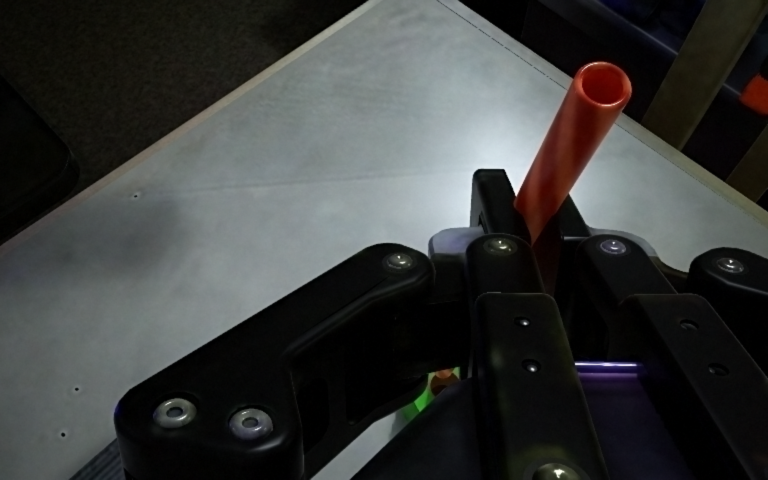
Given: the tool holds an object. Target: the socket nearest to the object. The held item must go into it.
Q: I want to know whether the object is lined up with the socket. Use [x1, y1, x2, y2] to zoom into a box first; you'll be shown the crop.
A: [400, 300, 510, 410]
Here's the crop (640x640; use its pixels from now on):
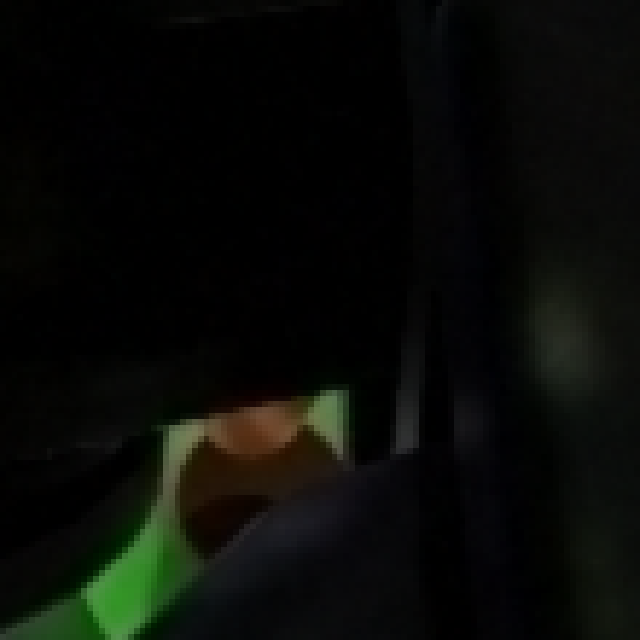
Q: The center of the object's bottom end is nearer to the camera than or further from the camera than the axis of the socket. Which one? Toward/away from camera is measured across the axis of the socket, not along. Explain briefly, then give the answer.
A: Leading end at (248, 400), socket at (265, 500)
Gap along the axis ≈ 6.2 mm
Pushed straight in, it lands at (243, 428)
Its miss has a component of 65.0 px further from the camera
Scale that way ≈ 12.35 px/mm
Offset = 65.0 / 12.35 = 5.3 mm
=> Further
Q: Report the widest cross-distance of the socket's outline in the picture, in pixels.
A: 180
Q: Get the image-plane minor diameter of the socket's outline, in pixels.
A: 170
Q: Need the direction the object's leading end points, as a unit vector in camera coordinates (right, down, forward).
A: [-0.03, 0.35, 0.94]
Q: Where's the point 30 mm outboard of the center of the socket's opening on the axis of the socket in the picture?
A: (295, 361)
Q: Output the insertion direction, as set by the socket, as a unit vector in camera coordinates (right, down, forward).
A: [0.01, 0.50, 0.86]
